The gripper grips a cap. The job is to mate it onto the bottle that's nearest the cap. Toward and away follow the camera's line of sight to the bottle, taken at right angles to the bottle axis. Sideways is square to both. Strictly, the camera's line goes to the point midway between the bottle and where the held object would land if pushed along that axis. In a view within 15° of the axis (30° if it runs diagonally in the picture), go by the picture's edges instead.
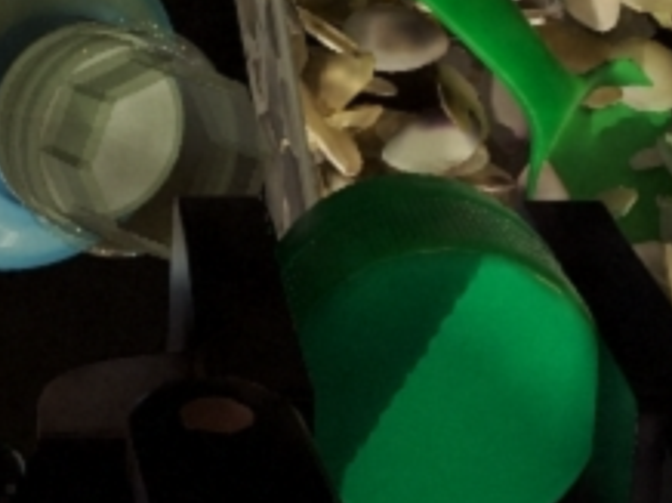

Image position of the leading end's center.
(402, 315)
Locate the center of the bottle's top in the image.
(176, 161)
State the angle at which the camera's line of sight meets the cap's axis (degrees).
23°
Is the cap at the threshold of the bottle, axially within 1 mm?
No
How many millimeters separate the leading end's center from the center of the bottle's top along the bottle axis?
38.3 mm
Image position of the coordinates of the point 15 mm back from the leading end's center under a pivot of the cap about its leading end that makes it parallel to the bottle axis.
(488, 357)
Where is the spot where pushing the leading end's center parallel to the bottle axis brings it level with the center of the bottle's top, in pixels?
(237, 236)
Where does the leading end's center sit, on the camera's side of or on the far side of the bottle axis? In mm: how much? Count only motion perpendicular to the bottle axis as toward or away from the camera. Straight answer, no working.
Far side, 9.3 mm
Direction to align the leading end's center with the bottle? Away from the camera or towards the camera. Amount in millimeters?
Towards, 9.3 mm
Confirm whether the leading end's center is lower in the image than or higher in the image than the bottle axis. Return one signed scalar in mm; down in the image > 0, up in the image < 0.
+4.3
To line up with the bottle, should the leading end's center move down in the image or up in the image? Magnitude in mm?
Up, 4.3 mm
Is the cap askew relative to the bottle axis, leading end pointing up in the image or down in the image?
Up
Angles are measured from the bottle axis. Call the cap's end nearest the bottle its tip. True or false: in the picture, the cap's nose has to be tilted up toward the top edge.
False
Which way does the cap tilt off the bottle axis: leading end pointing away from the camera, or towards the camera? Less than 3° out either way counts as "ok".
Away
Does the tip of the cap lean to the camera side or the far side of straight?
It leans to the far side, by 11°.
